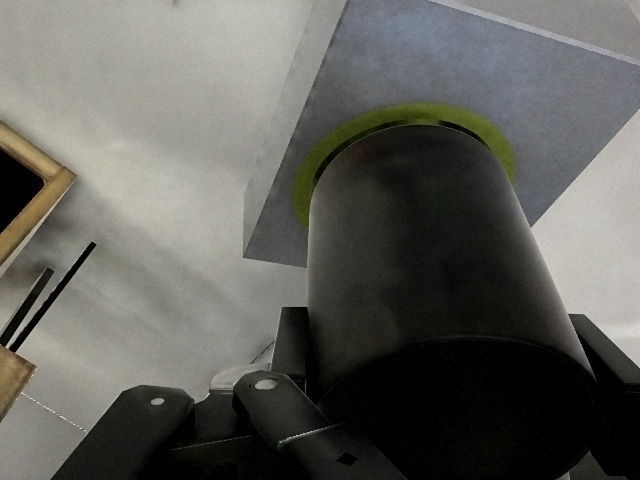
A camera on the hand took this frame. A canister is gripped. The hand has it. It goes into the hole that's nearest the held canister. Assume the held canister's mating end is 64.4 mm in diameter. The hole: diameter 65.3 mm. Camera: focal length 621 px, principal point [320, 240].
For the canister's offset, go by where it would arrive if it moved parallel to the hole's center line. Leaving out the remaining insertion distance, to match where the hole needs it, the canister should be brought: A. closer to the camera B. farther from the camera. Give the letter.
B
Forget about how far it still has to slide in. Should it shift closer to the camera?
No
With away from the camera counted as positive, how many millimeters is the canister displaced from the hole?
-8 mm
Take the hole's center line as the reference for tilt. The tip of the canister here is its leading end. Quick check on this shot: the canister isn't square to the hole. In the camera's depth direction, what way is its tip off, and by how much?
Away from the camera, 12°
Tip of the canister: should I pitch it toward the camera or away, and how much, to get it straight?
Toward, 12°
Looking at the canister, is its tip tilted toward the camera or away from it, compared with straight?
away
